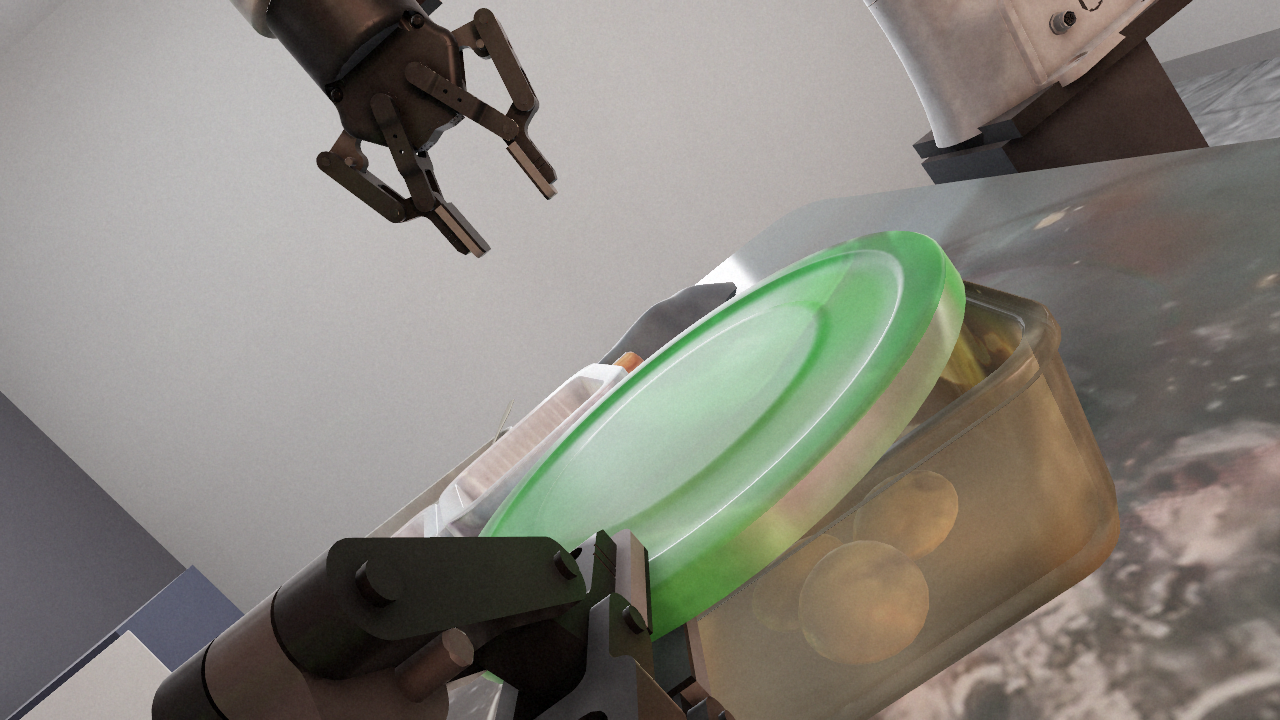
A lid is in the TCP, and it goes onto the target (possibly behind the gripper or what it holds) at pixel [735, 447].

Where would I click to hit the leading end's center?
[690, 436]
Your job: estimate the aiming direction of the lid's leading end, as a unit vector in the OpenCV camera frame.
[0.62, 0.76, 0.19]
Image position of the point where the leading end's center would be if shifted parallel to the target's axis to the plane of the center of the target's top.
[707, 457]
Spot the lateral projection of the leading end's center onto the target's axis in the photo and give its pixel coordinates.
[717, 425]
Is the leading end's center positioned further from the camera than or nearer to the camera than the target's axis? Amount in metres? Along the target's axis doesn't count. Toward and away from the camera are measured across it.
0.0097 m further
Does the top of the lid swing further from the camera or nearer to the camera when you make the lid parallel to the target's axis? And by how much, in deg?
0.5 degrees further
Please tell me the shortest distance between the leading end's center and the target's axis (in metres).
0.0135
